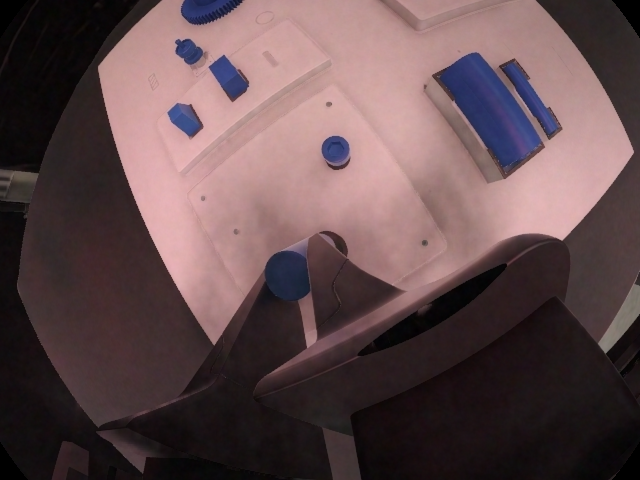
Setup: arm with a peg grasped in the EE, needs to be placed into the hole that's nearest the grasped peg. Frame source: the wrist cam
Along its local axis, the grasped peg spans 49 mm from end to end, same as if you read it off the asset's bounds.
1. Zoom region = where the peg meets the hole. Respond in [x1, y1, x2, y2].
[260, 190, 360, 290]
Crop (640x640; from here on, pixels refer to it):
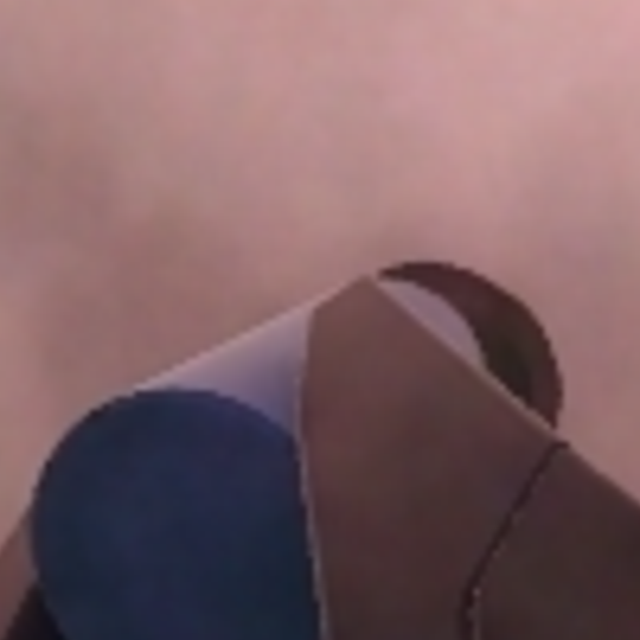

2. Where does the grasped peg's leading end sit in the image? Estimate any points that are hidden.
[383, 383]

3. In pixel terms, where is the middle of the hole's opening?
[427, 398]

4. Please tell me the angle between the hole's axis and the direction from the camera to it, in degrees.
10

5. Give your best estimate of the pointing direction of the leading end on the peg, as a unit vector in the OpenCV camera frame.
[0.20, -0.13, 0.97]

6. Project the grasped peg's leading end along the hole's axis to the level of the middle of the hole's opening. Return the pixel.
[399, 371]

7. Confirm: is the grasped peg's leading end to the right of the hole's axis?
No

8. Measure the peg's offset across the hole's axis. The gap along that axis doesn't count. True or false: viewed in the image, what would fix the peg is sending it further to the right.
True

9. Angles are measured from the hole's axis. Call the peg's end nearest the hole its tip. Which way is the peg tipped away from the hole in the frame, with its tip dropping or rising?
rising

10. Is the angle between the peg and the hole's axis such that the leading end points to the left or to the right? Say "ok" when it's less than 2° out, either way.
Right

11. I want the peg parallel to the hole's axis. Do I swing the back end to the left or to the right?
Right

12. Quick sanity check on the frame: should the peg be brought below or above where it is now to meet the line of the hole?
Below
